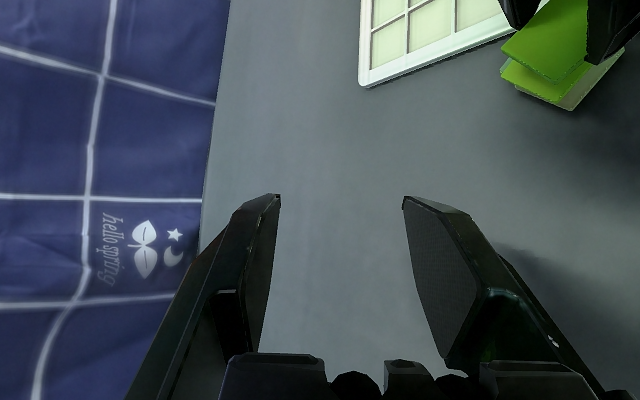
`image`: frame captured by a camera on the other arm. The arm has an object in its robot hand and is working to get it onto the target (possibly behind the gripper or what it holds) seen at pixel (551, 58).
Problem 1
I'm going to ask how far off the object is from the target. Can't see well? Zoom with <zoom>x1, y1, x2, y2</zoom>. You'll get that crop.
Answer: <zoom>440, 0, 640, 200</zoom>
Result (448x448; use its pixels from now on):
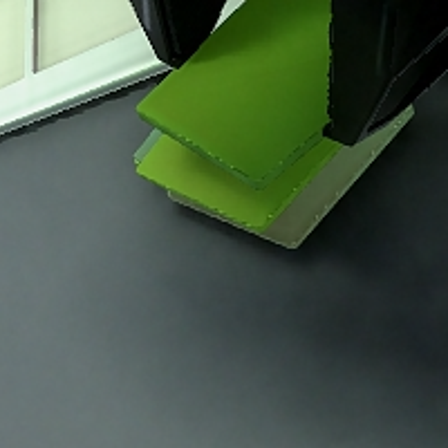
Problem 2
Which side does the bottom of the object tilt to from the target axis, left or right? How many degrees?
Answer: Left, 8 degrees
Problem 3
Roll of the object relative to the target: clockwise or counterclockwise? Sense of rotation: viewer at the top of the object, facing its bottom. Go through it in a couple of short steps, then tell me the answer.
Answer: Across its bottom, its midline runs from (194, 153) to (354, 8)
Matched to the target, that would run from (202, 157) to (344, 5)
So it's rolled about 7° clockwise
So: Clockwise
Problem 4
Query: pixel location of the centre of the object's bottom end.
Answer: (270, 84)
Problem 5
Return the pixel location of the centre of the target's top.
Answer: (249, 130)
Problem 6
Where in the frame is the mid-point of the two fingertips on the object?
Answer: (262, 89)
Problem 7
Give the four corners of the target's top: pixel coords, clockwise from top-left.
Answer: (240, 32), (397, 77), (258, 230), (132, 171)
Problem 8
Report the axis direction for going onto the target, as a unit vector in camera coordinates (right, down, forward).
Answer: [0.75, 0.07, 0.66]
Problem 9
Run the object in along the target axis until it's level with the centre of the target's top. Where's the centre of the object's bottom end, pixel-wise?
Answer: (287, 116)
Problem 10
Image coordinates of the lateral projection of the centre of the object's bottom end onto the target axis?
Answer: (230, 100)
